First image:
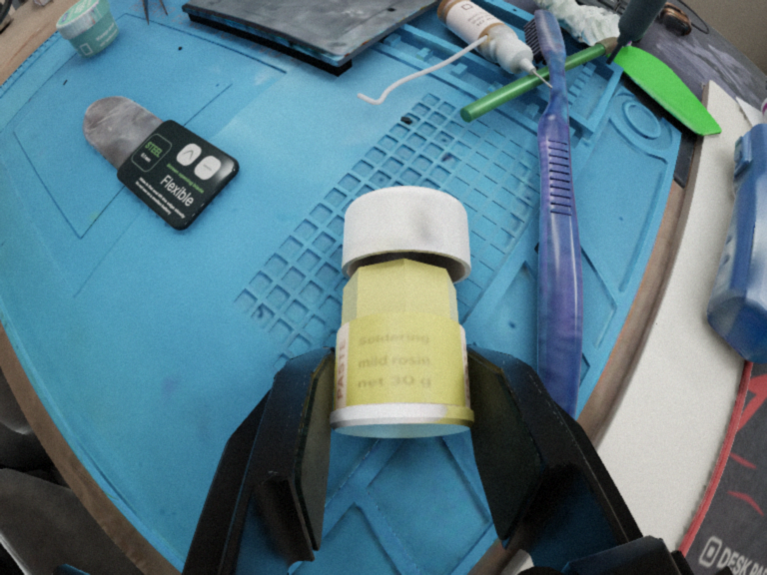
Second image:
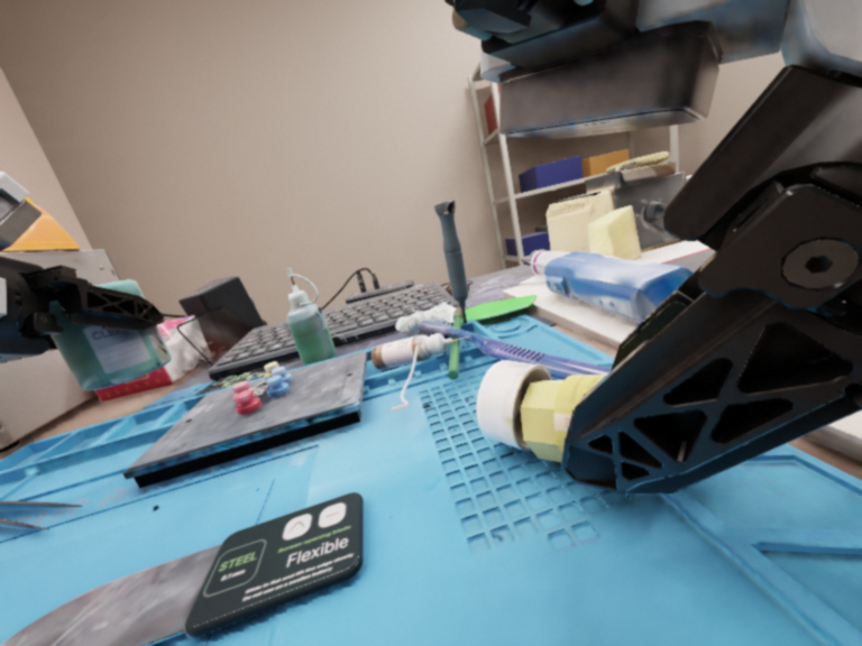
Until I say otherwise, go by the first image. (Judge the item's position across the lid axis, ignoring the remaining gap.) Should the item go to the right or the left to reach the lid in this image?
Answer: The right

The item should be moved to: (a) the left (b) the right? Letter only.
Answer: b

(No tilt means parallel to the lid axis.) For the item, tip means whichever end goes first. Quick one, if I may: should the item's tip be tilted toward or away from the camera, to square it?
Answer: Toward

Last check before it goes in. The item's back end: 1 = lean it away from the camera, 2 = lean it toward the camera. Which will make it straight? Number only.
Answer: 1

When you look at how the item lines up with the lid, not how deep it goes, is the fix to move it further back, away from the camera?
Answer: No
